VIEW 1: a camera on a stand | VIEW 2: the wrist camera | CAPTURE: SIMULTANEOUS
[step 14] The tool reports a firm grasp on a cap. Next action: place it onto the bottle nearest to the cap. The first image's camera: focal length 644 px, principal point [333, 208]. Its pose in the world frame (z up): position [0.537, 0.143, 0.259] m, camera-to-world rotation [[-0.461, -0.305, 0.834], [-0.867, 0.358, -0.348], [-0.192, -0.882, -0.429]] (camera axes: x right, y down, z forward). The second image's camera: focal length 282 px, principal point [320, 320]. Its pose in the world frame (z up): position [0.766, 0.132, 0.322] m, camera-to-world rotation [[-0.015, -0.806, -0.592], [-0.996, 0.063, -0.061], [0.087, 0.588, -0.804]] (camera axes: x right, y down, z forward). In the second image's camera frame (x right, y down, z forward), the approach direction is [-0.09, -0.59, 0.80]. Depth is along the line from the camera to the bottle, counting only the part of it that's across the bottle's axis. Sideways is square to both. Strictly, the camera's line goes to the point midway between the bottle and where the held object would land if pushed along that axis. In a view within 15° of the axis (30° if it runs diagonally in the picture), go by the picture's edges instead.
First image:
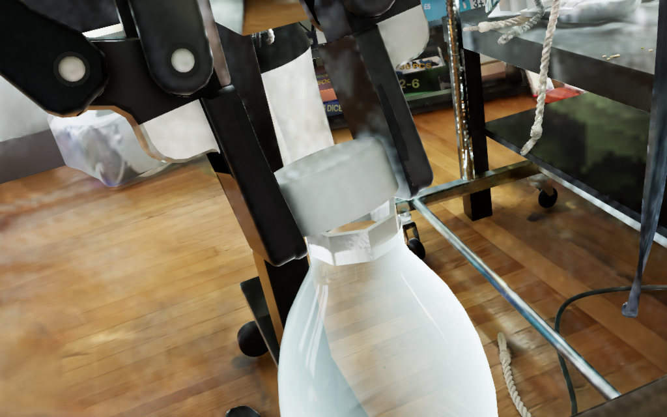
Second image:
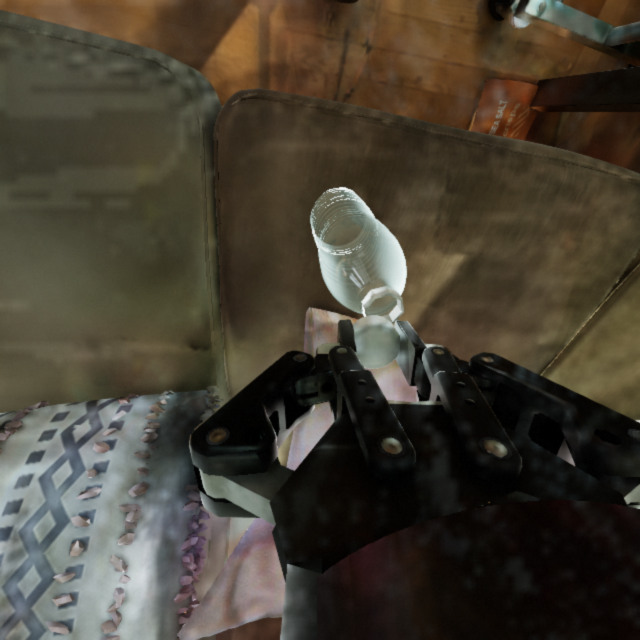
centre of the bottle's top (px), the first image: [349, 212]
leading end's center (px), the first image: [337, 209]
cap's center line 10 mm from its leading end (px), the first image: [321, 168]
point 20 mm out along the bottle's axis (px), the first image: [334, 138]
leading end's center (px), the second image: [371, 338]
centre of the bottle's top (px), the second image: [384, 310]
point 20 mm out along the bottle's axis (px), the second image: [394, 331]
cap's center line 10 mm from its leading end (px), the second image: [374, 345]
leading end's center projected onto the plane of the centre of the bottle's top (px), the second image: [368, 328]
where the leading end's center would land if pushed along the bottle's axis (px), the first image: [344, 242]
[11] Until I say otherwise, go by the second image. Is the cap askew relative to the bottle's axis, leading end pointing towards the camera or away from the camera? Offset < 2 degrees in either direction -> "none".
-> away
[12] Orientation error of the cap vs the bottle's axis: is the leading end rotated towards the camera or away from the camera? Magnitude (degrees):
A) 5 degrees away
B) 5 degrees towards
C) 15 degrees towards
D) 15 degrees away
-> D
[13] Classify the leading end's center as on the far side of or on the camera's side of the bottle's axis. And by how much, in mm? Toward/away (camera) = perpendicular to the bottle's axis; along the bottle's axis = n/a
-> 8.4 mm to the far side
